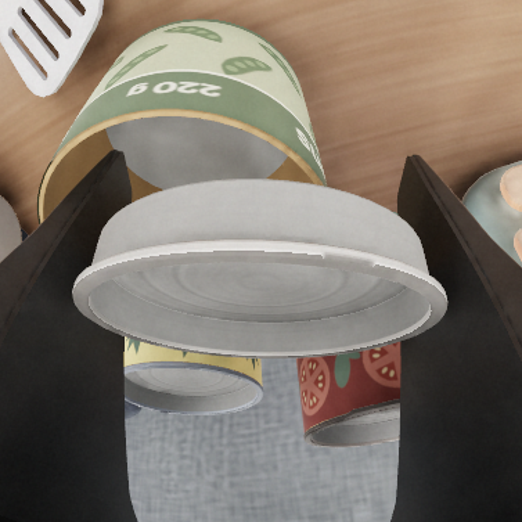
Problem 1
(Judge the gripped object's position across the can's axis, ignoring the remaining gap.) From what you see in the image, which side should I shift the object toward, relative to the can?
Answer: The left
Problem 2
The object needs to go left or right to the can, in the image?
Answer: Left
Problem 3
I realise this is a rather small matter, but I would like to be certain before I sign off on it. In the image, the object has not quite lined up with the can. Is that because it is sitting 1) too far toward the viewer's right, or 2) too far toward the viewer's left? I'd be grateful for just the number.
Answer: 1
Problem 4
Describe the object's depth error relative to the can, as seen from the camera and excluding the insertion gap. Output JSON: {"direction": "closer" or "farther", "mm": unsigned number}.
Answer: {"direction": "closer", "mm": 5}
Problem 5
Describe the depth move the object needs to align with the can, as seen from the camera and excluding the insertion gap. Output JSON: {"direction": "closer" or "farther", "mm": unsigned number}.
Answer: {"direction": "farther", "mm": 5}
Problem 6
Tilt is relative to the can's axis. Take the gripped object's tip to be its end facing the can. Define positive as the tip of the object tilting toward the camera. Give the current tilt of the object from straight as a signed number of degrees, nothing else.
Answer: 15
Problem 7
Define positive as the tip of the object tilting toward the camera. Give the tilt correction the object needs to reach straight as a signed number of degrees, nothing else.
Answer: -15
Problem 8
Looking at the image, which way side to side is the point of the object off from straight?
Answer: Right
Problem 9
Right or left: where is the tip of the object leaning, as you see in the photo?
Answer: right
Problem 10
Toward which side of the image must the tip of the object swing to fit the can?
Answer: Left
